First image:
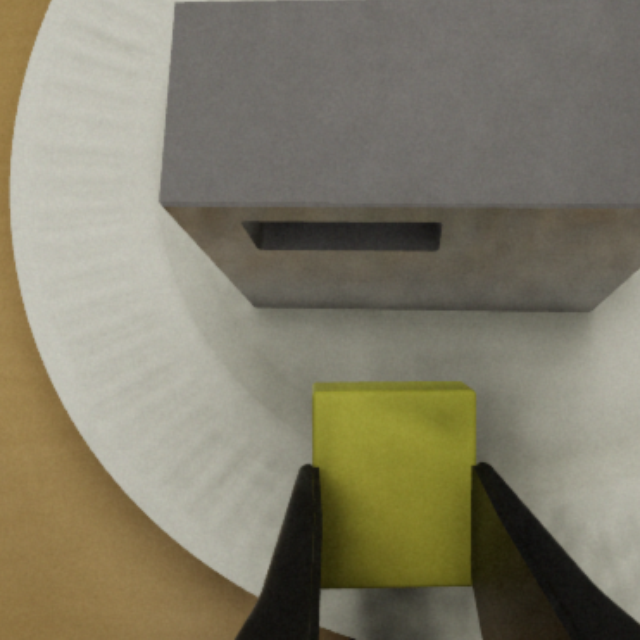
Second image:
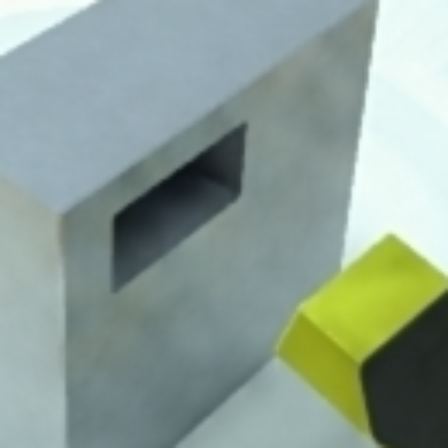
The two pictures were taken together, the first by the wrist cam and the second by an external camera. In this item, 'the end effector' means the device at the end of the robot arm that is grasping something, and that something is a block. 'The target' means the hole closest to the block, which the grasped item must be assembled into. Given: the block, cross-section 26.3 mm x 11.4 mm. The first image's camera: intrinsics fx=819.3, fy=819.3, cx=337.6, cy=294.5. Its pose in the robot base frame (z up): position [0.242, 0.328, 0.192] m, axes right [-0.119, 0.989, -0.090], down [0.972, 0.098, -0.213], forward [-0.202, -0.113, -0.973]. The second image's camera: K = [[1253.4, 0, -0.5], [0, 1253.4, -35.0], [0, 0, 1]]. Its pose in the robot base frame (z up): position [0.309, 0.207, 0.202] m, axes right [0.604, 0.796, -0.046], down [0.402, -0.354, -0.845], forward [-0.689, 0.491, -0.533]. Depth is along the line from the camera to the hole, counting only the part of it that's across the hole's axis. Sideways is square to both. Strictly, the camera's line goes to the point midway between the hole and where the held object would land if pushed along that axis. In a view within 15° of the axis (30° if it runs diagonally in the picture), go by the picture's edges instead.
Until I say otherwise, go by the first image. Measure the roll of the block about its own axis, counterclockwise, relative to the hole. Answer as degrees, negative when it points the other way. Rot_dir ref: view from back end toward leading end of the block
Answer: -7

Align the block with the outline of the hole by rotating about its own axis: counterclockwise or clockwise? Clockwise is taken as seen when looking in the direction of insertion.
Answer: counterclockwise

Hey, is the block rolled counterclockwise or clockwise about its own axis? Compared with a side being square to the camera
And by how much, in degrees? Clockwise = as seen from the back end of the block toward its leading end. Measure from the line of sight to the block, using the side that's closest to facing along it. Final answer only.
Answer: clockwise, 6°

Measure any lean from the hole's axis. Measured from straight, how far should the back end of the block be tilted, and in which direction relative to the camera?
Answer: 14°, toward the camera

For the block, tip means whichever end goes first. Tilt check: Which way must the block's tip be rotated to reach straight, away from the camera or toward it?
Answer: The tip must be rotated 14° away from the camera.

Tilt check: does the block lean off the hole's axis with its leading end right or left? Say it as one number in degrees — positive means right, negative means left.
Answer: -1

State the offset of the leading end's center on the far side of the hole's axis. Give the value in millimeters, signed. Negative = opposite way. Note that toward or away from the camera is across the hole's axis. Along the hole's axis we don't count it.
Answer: 6.3
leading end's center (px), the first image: x=391, y=385
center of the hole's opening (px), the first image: x=344, y=237
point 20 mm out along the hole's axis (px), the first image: x=340, y=357
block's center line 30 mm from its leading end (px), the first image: x=391, y=564
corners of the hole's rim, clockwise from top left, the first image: x=239, y=221, x=442, y=222, x=438, y=251, x=258, y=249
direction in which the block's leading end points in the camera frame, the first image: [0.00, -1.00, -0.03]
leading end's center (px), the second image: x=332, y=288
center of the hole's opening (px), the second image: x=180, y=205
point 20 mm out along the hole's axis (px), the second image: x=284, y=272
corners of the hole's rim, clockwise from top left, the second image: x=112, y=215, x=247, y=119, x=240, y=196, x=111, y=295
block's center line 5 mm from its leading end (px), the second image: x=359, y=311
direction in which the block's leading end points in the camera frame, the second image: [-0.67, -0.56, 0.49]
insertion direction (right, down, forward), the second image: [-0.67, -0.37, 0.64]
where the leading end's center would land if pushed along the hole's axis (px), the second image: x=211, y=212
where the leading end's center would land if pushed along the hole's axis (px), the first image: x=393, y=248

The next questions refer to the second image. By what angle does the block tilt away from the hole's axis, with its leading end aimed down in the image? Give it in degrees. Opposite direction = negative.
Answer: -9
